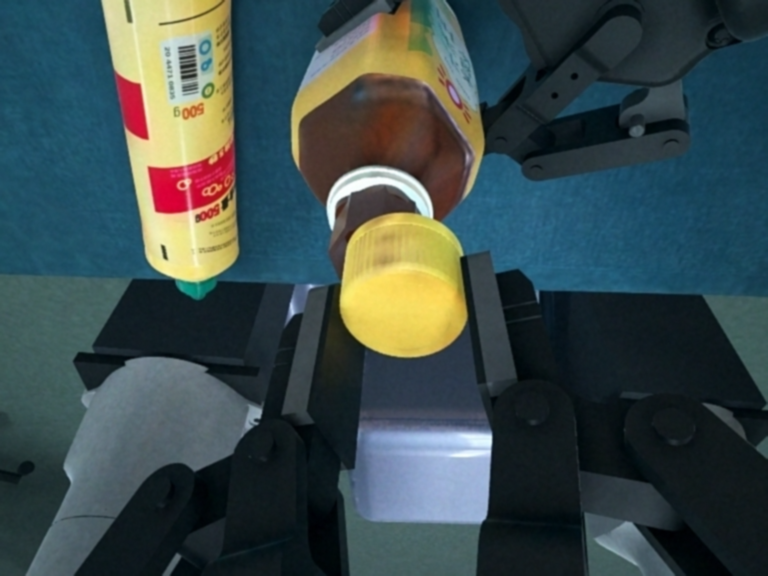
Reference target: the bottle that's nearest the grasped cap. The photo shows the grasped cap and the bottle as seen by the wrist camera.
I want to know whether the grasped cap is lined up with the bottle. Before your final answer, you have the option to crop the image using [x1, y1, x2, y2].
[260, 130, 530, 400]
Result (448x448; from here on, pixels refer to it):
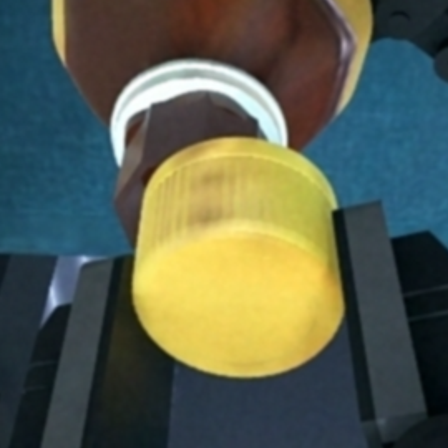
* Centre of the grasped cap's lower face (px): (237, 219)
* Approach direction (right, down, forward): [0.04, -0.67, 0.74]
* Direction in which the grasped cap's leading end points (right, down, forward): [0.04, -0.68, 0.74]
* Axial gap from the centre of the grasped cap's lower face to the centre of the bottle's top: 3.2 mm
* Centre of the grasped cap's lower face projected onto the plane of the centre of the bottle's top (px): (238, 205)
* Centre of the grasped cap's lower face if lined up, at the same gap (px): (190, 227)

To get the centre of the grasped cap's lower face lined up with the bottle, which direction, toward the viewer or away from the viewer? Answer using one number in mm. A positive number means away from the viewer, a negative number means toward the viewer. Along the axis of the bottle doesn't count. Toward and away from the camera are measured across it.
2.1

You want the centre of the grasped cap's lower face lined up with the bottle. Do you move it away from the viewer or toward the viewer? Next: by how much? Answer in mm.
Away, 2.1 mm

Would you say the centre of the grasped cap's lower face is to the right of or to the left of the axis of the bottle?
Right

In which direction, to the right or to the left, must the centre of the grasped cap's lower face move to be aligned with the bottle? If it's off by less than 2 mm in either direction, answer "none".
Left

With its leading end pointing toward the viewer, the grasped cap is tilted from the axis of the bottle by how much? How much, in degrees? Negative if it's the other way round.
0
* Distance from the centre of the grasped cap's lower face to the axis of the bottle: 7.3 mm
